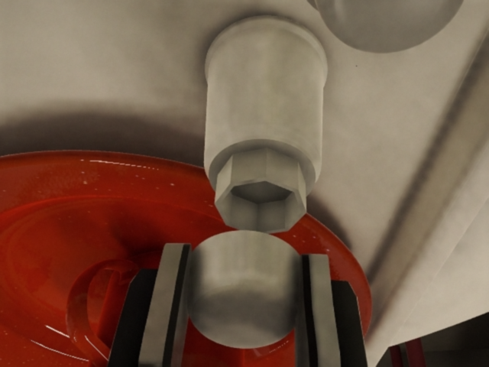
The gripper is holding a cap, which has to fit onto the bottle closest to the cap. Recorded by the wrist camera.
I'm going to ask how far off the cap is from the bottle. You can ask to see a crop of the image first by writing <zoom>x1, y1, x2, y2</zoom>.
<zoom>140, 80, 410, 350</zoom>
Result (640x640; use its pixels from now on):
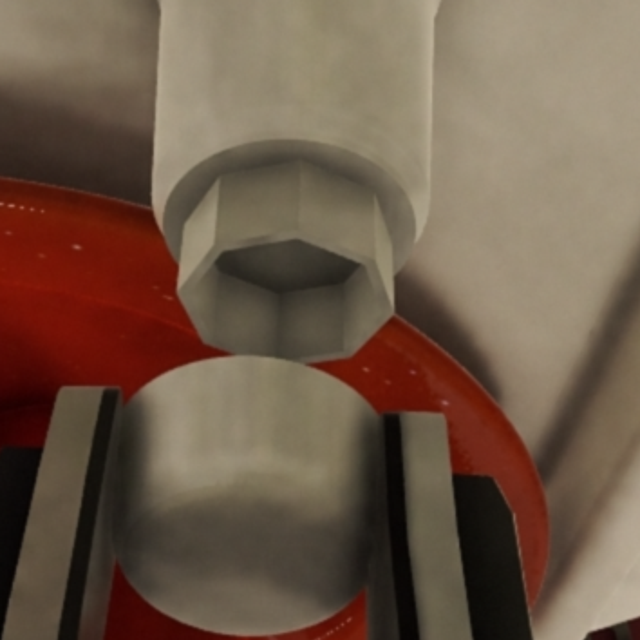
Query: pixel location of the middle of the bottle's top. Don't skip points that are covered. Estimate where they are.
[286, 303]
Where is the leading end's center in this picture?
[250, 456]
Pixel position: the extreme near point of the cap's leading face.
[254, 355]
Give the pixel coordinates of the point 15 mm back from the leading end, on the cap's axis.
[244, 563]
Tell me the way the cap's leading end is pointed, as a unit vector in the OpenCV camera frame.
[0.04, -0.63, 0.77]
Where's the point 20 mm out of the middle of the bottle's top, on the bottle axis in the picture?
[280, 443]
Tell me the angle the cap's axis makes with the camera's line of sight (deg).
49°
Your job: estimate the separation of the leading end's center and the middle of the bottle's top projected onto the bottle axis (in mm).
18 mm
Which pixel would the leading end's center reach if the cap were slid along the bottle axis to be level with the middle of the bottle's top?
[257, 334]
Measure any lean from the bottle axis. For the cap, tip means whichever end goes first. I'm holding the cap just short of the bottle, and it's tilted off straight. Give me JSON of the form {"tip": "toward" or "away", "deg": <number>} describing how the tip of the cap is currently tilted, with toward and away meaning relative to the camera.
{"tip": "away", "deg": 9}
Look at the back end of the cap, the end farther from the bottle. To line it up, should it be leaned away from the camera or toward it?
Away
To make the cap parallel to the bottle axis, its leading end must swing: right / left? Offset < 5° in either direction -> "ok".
ok
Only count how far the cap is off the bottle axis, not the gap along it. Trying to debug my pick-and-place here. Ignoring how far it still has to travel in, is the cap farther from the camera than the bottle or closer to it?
Farther
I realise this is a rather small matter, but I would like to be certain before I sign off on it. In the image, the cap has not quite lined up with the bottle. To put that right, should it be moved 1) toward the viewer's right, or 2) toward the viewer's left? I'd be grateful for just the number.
1
